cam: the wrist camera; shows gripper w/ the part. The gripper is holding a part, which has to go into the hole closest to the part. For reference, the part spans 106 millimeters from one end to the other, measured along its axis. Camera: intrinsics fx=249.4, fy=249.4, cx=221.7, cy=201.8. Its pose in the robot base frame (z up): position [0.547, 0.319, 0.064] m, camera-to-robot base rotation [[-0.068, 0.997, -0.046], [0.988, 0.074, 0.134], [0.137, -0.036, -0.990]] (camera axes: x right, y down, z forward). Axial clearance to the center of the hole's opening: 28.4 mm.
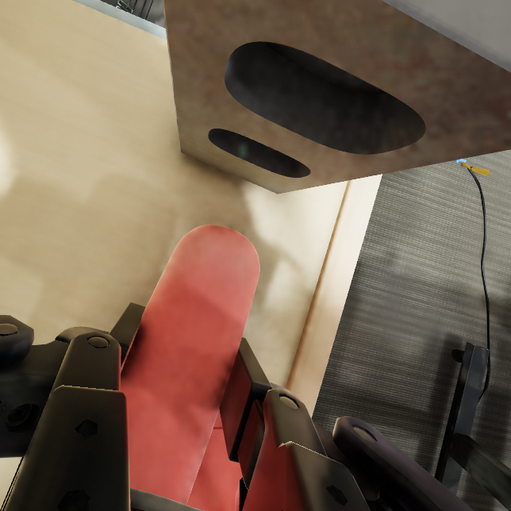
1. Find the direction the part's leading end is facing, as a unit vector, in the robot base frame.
[-0.95, 0.30, 0.00]
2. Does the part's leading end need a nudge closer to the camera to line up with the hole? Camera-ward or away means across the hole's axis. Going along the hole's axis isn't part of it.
yes
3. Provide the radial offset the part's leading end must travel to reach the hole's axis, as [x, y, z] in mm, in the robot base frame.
[-0.7, -2.2, 10.0]
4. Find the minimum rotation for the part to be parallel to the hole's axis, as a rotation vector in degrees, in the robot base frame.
[0, 0, 0]
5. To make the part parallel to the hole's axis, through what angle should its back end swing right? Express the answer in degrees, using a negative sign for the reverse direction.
0
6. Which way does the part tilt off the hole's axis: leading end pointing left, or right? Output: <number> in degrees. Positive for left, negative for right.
0
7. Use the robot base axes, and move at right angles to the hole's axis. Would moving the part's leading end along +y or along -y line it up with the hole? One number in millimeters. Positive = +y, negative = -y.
-2
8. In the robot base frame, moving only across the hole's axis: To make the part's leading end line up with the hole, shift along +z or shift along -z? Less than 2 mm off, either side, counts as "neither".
+z
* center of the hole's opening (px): [257, 155]
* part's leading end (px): [230, 228]
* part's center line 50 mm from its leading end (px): [182, 350]
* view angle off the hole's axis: 72 degrees
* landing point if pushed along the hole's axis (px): [256, 163]
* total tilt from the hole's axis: 0 degrees
